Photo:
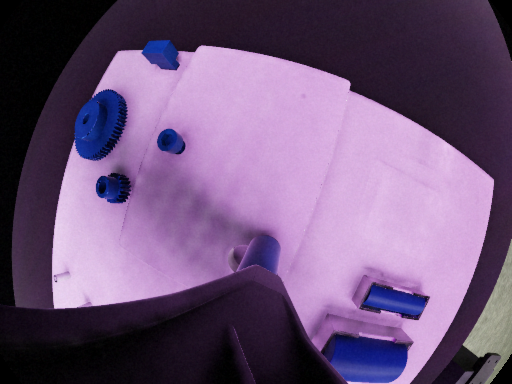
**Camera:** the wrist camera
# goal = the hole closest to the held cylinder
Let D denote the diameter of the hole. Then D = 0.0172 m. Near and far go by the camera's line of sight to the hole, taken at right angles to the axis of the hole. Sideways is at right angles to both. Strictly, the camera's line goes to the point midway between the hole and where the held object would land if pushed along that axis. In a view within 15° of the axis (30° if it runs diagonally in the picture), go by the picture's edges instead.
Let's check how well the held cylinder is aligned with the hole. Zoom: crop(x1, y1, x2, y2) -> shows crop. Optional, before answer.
crop(210, 180, 320, 290)
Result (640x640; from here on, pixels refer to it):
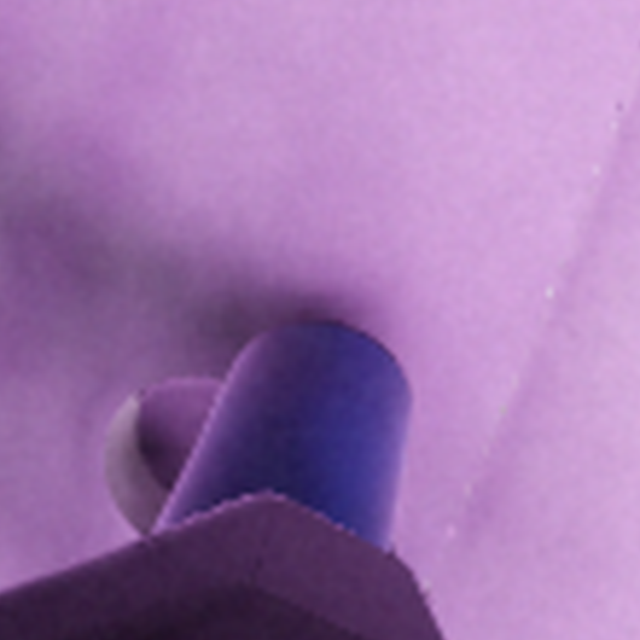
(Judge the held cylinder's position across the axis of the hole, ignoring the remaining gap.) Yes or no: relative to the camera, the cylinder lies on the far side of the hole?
No
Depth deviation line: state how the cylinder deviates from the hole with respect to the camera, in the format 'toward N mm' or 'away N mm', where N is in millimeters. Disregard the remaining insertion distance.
toward 12.2 mm
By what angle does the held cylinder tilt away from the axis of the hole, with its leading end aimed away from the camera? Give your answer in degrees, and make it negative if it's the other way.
-15.6
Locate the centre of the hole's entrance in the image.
(195, 467)
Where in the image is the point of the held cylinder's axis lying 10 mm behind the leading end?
(301, 460)
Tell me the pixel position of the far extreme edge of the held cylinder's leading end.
(281, 471)
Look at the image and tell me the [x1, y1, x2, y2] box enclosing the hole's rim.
[104, 377, 288, 554]
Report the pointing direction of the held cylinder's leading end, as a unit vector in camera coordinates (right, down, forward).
[0.18, -0.21, 0.96]
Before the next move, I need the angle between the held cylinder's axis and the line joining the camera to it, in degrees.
28.8
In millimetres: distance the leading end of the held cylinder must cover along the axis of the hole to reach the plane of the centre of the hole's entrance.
5.9 mm
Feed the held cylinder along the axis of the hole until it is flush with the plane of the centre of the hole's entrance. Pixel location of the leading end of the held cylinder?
(324, 388)
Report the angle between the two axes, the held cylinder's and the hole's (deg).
15.9
